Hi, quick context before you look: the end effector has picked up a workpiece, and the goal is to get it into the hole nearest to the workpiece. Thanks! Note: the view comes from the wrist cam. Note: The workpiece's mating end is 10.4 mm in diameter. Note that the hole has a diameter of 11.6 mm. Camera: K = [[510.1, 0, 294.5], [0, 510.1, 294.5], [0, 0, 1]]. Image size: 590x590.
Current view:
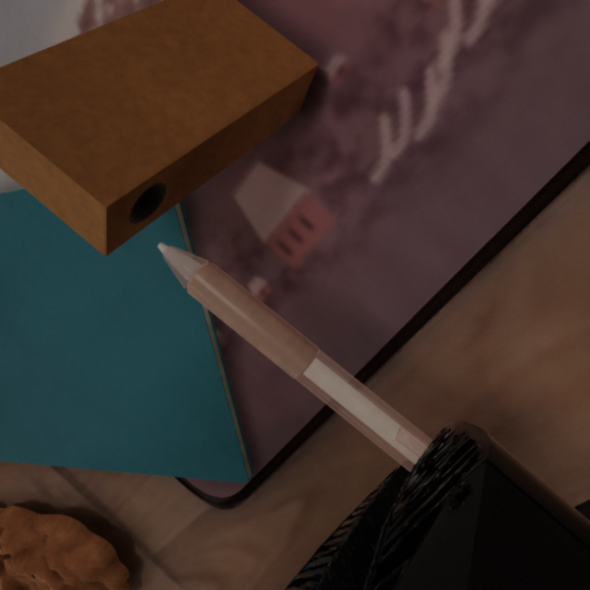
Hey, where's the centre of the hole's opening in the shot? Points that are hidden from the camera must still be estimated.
(148, 203)
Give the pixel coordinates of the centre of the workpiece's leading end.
(159, 244)
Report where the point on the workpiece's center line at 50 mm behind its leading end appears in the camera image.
(305, 361)
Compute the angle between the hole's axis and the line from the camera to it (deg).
67°
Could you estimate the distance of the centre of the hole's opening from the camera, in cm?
13.8 cm
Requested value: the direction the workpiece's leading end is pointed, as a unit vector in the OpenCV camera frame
[-0.78, -0.62, 0.07]
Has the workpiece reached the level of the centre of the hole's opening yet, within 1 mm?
No
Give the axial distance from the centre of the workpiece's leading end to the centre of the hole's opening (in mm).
6.7 mm
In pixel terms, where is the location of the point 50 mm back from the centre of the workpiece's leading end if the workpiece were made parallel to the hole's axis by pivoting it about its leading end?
(303, 364)
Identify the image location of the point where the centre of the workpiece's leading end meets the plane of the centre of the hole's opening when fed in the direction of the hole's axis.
(140, 229)
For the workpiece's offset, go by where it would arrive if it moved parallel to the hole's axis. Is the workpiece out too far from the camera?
Yes
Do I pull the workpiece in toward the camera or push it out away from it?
Pull it in toward the camera, 7.1 mm.
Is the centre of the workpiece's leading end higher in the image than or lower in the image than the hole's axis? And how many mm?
Lower, 6.4 mm
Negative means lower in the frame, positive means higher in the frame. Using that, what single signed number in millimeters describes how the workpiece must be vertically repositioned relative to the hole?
+6.4 mm
